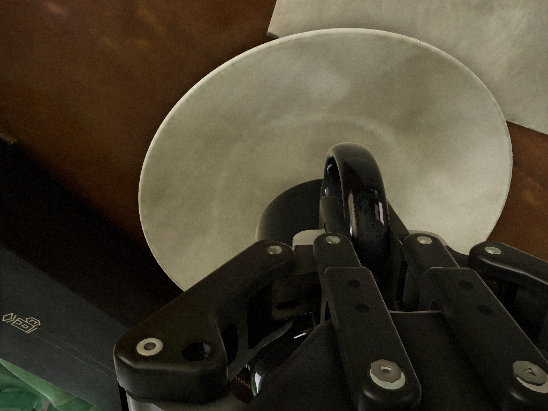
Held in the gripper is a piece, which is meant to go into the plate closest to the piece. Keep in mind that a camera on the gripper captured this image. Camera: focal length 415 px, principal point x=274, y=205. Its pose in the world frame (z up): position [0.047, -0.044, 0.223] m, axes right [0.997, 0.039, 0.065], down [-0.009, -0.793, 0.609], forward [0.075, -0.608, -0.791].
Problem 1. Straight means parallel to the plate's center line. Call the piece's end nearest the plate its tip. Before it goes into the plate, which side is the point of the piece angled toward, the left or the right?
It's angled toward the right.
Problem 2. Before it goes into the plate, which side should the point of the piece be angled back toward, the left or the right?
It should be angled back toward the left.
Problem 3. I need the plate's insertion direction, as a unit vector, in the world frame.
[0.00, 0.00, -1.00]
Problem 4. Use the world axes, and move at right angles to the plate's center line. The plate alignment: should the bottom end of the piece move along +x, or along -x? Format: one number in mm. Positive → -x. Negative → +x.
-1
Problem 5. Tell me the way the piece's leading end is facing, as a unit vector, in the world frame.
[0.06, 0.00, -1.00]
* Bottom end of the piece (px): x=326, y=235
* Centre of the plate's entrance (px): x=324, y=219
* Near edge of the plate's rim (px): x=280, y=45
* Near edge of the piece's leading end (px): x=312, y=178
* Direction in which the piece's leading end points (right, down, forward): [0.00, -0.61, 0.79]
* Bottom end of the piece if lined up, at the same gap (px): x=327, y=234
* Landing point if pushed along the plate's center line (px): x=323, y=220
